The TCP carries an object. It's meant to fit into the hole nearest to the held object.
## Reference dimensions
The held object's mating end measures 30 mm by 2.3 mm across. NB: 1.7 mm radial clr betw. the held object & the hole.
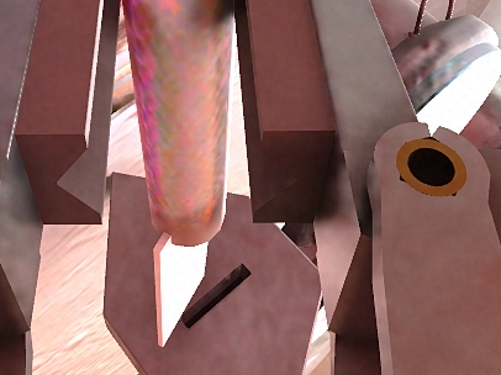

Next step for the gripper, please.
Roll the object 19° clockwise, as seen from its rear end. Shift the object 12.7 mm right and 10.3 mm farther from the camera. Then push it straight in.
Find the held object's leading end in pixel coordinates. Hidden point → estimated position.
(181, 308)
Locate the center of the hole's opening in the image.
(215, 295)
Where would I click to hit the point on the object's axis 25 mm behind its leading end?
(181, 286)
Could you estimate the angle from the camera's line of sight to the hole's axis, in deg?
18
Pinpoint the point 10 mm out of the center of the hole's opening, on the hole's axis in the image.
(216, 286)
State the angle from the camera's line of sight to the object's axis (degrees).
16
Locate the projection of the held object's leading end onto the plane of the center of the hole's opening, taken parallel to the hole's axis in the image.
(181, 319)
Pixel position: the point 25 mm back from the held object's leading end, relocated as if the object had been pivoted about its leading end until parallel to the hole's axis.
(181, 285)
